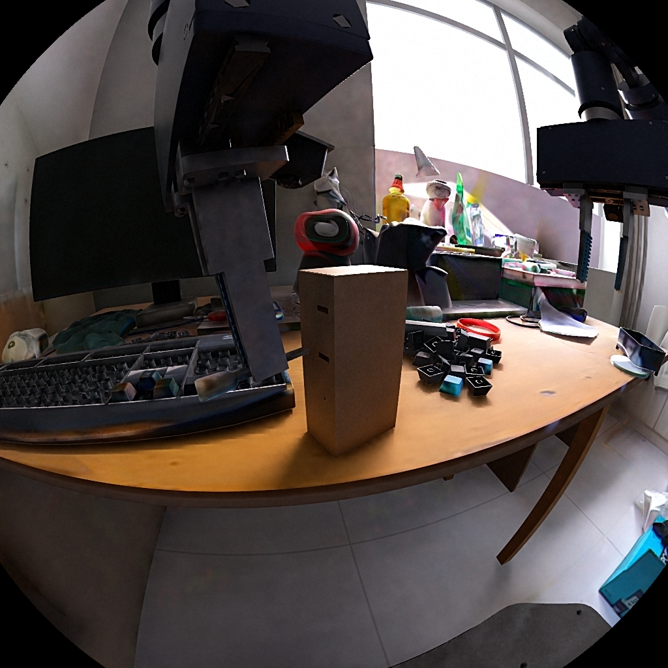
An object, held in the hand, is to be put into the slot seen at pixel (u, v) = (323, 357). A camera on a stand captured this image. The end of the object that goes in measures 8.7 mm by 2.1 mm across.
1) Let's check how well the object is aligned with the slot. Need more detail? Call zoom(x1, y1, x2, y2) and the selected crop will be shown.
zoom(250, 310, 350, 410)
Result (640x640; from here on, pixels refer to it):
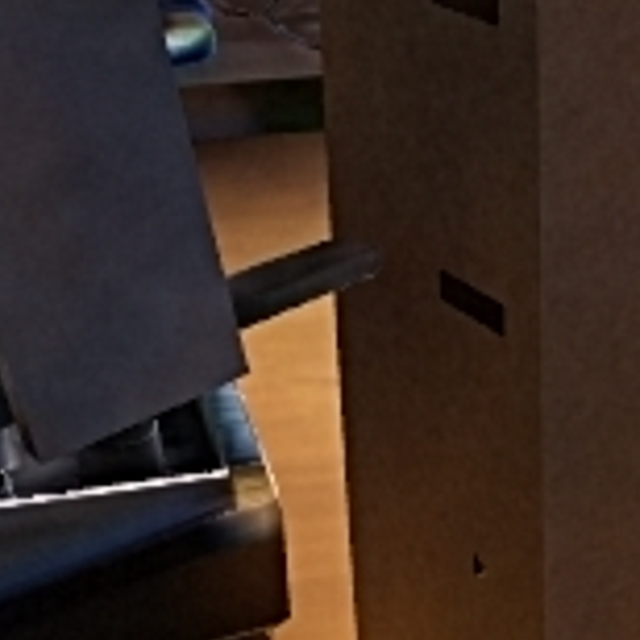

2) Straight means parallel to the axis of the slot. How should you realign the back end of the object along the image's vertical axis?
Tilt it up

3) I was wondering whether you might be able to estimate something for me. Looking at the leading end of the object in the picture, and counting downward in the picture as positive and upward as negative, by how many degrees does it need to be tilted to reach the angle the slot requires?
+6°

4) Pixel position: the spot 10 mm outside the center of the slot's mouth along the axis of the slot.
[361, 333]

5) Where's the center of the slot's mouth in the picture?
[471, 301]

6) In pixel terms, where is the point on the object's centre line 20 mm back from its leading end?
[149, 333]

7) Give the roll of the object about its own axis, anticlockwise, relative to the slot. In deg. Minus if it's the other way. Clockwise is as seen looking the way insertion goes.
5

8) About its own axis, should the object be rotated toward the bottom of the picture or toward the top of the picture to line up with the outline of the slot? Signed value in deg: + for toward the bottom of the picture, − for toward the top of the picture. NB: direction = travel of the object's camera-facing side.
5

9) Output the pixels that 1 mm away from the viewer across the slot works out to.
6.3

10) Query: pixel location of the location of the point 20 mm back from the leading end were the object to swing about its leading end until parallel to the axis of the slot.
[143, 308]

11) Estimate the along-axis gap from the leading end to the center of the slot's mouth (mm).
4.0 mm

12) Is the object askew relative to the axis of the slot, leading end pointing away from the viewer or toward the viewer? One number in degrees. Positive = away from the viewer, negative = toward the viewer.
-1

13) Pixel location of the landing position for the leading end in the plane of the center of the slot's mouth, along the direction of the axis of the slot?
[410, 239]

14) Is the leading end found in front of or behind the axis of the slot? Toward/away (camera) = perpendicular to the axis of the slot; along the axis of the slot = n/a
Behind

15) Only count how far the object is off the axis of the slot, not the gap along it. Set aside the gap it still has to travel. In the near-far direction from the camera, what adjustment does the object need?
Move it nearer the camera.

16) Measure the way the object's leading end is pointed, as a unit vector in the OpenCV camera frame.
[0.80, -0.29, 0.53]
